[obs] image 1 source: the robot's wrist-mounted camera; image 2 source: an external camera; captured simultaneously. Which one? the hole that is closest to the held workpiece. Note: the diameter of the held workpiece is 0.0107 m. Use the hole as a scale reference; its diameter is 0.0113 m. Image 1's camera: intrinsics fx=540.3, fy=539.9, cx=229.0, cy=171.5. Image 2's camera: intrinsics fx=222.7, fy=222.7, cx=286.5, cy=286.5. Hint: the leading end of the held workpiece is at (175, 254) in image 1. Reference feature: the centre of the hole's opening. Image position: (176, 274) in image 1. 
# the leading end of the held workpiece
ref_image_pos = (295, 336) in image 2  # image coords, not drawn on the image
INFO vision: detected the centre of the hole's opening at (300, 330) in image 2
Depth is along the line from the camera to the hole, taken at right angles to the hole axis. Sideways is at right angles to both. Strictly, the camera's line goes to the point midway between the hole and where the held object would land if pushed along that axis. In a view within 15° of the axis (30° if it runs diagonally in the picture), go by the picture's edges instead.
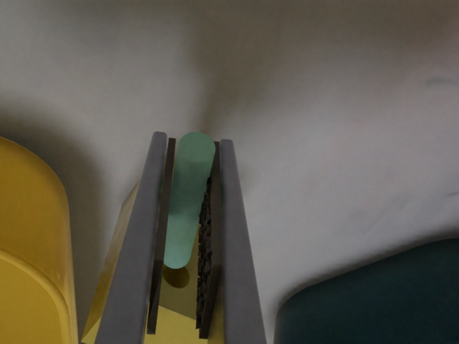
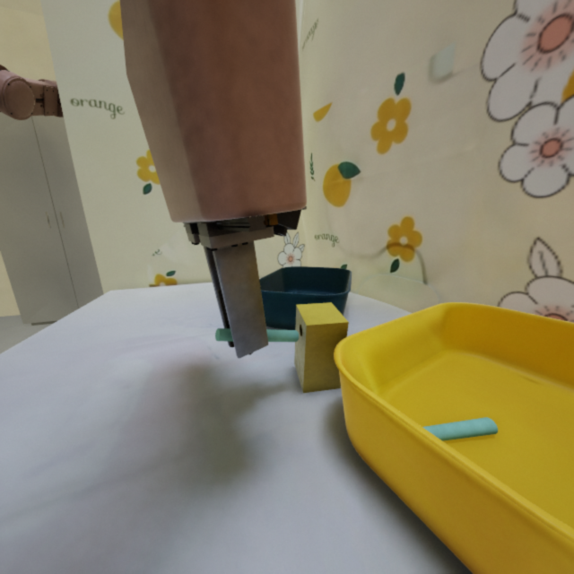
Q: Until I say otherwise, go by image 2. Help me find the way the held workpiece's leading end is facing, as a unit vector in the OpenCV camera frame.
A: [0.81, 0.14, 0.57]

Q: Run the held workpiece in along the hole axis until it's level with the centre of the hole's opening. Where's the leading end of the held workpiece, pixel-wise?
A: (301, 335)

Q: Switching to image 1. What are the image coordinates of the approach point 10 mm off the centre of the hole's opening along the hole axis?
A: (189, 259)

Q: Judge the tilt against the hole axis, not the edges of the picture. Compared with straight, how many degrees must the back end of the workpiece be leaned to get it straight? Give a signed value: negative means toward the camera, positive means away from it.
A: +26°

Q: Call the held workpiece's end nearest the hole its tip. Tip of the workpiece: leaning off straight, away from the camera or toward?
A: Away

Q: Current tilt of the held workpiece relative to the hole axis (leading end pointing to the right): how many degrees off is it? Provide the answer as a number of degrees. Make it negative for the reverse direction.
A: +10

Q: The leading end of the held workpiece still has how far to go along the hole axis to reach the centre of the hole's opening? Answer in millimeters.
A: 5.8 mm

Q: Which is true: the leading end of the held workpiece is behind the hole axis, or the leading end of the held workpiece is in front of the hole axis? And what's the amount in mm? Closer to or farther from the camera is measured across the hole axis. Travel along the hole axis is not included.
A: behind, 1.4 mm

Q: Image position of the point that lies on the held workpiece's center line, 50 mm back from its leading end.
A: (188, 190)

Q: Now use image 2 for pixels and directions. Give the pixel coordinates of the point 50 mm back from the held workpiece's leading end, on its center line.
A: (245, 335)

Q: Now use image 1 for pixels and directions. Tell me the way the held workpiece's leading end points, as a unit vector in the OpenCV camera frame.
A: [-0.16, 0.49, 0.86]

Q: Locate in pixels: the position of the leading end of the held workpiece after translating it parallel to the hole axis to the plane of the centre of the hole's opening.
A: (168, 263)

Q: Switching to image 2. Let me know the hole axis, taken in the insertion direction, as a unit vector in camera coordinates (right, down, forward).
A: [0.99, -0.05, 0.17]

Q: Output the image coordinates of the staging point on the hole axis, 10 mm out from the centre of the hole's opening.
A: (290, 331)

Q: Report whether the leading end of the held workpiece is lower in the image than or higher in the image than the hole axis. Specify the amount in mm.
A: lower, 4.8 mm

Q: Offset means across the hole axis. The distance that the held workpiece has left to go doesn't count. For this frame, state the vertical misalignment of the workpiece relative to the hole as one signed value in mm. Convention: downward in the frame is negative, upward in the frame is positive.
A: -4.8 mm

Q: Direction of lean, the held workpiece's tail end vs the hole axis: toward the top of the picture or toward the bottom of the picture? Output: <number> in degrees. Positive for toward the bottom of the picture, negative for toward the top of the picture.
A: -5

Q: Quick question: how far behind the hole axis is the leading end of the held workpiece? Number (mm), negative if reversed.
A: -1.4
